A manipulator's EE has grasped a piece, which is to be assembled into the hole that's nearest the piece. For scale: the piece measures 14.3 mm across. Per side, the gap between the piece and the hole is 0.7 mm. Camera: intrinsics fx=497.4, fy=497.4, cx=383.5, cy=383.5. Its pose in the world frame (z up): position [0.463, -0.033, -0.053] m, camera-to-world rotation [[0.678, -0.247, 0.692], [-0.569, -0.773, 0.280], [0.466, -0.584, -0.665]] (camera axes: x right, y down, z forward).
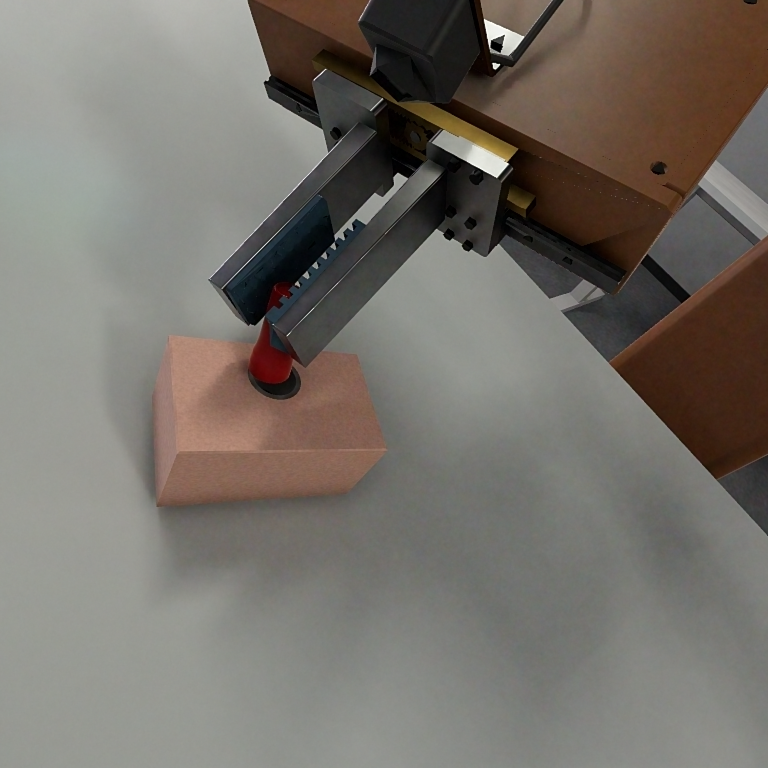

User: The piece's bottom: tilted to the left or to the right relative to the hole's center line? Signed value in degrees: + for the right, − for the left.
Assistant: +10
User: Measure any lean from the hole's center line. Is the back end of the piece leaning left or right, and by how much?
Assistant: Left, 10°
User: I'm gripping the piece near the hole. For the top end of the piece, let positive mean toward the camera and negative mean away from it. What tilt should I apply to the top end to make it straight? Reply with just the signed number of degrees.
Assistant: 8
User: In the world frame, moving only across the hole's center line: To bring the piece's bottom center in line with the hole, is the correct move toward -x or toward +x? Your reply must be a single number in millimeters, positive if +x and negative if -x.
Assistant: +2
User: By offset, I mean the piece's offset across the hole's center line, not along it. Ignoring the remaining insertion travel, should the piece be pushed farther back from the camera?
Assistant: Yes.
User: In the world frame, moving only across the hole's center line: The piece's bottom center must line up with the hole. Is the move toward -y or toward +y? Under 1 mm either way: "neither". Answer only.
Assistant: -y
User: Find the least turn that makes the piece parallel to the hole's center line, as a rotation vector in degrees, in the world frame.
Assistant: [13, 0, 0]
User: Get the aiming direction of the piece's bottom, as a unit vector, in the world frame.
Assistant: [0.00, -0.22, -0.98]
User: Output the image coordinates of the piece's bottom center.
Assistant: (269, 370)
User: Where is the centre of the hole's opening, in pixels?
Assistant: (275, 377)
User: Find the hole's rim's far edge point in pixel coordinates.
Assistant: (282, 362)
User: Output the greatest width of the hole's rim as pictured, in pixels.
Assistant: 45
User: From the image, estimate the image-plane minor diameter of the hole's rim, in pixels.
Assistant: 33
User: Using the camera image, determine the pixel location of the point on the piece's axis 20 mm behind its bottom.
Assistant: (281, 323)
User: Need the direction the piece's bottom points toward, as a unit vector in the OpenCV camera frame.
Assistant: [-0.33, 0.74, 0.58]
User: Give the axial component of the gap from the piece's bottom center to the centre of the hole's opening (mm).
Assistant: 3
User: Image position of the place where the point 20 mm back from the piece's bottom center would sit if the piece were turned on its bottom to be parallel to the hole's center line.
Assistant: (288, 332)
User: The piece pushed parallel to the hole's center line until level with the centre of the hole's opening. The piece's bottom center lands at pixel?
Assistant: (266, 374)
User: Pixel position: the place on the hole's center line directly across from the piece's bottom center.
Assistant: (277, 372)
